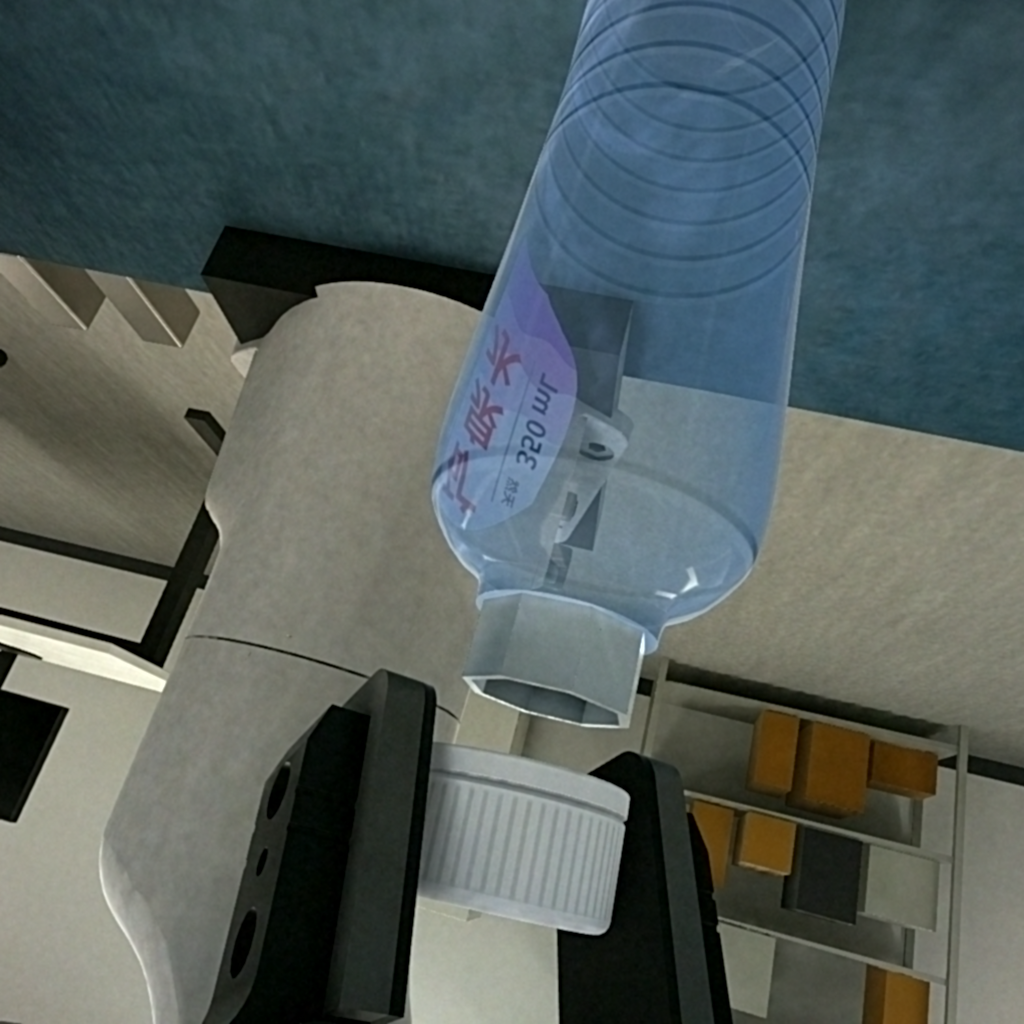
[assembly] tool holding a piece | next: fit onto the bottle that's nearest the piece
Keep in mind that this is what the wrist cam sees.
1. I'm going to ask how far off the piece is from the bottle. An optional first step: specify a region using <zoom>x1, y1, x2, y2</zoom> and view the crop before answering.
<zoom>300, 544, 780, 1024</zoom>
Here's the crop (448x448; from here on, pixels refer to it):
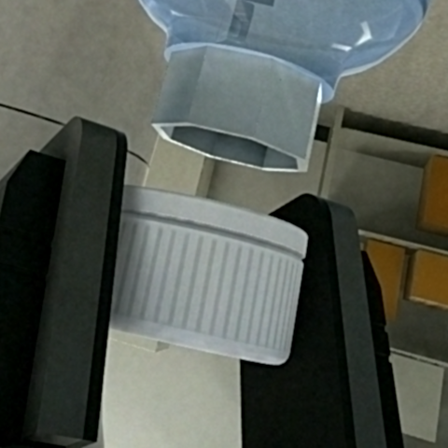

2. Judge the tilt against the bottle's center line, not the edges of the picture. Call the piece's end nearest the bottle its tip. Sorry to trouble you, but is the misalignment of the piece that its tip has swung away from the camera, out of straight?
Yes

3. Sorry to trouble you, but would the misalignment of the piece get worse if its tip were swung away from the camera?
Yes

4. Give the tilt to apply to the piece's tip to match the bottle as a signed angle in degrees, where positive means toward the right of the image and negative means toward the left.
+3°

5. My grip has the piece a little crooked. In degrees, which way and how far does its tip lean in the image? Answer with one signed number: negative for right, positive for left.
3°

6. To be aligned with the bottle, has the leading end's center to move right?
Yes

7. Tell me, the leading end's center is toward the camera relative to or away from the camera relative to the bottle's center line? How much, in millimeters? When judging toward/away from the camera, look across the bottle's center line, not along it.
Toward, 13.3 mm

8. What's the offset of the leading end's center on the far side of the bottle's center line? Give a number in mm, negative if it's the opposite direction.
-13.3

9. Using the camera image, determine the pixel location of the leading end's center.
(194, 212)

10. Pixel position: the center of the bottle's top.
(230, 148)

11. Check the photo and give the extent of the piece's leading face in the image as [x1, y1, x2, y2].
[84, 182, 307, 238]

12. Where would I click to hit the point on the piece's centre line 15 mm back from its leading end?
(172, 323)

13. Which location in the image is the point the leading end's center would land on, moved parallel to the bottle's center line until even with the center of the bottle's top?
(215, 128)
